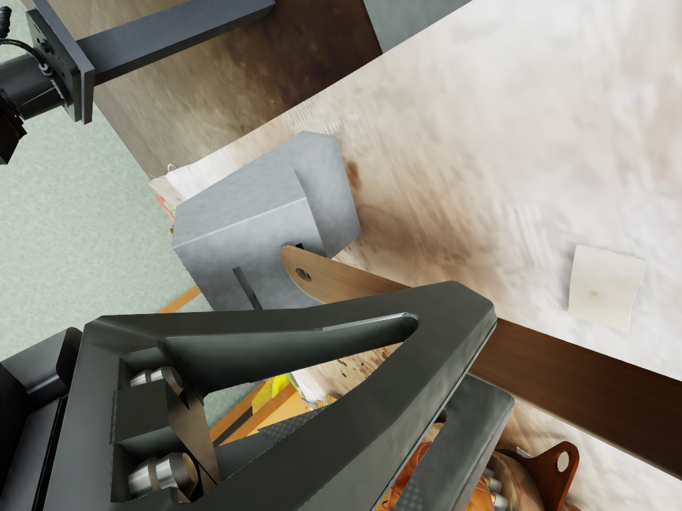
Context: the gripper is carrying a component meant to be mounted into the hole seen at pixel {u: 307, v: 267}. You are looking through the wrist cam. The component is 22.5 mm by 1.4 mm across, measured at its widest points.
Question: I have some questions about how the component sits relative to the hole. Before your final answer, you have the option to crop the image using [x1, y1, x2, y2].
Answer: [190, 150, 430, 390]
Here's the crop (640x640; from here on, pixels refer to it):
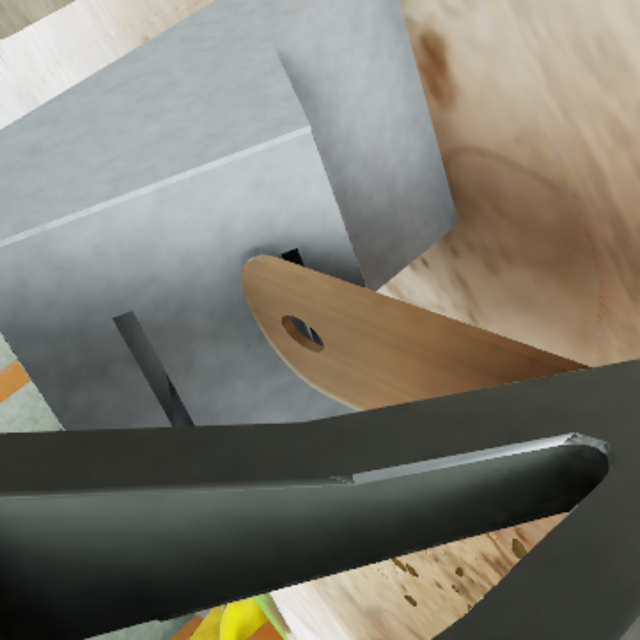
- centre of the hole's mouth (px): [312, 314]
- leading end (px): [254, 308]
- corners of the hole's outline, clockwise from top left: [277, 255], [297, 247], [344, 367], [326, 374]
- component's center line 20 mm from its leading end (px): [336, 343]
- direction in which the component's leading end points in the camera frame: [-0.63, -0.21, 0.75]
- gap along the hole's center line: 2.4 mm
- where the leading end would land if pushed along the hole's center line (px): [252, 299]
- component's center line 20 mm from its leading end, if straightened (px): [280, 398]
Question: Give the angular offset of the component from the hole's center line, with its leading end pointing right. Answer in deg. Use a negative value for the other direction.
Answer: -27
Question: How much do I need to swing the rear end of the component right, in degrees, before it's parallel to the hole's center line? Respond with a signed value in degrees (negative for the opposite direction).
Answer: -27
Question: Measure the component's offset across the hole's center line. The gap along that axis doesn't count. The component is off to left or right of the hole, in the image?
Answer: Left
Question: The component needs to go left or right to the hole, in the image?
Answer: Right
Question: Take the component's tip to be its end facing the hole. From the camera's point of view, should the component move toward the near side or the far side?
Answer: Toward the far side.
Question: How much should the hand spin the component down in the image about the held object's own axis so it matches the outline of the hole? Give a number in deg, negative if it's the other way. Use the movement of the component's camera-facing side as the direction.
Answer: 1
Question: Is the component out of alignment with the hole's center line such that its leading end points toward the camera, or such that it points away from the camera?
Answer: away
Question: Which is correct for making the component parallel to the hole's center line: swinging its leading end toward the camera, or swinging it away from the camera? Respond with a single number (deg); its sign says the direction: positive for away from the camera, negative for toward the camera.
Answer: -12
